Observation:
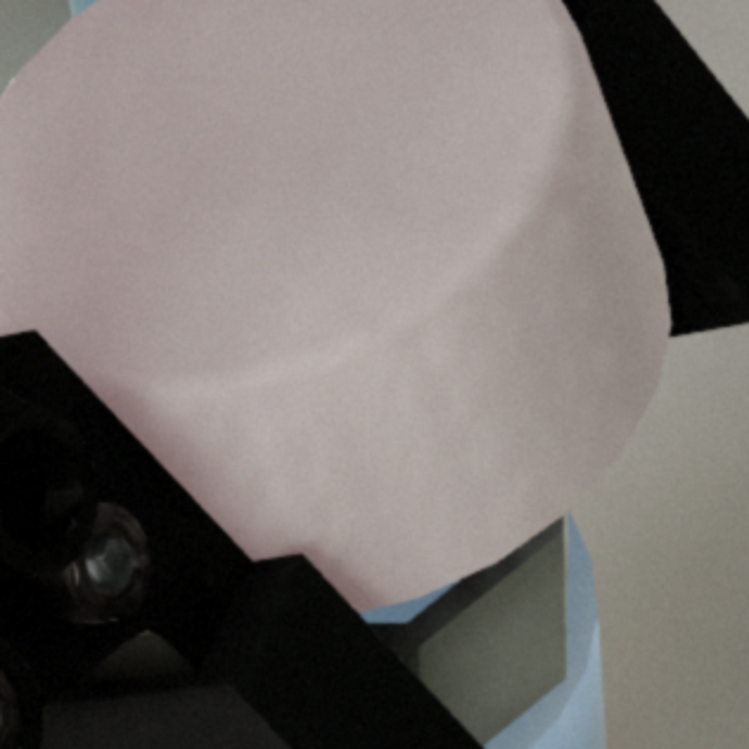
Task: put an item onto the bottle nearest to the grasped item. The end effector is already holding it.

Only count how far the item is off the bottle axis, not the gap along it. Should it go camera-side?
No.
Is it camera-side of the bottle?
Yes.
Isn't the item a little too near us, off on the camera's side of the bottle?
Yes
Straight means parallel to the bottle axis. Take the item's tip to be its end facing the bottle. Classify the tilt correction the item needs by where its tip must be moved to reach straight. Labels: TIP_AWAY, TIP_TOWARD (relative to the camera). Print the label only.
TIP_AWAY
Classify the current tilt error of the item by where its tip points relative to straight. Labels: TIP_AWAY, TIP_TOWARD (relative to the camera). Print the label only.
TIP_TOWARD
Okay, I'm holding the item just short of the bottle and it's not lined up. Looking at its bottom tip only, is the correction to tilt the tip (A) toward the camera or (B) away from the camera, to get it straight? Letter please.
B
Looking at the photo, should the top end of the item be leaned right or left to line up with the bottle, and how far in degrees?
Right, 13.5°
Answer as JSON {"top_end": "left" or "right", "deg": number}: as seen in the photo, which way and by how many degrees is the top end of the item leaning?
{"top_end": "left", "deg": 13.5}
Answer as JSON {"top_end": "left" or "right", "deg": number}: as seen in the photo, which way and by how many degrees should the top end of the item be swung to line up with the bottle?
{"top_end": "right", "deg": 13.5}
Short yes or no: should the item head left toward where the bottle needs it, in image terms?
Yes
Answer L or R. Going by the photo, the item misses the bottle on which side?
R
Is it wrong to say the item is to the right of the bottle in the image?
No
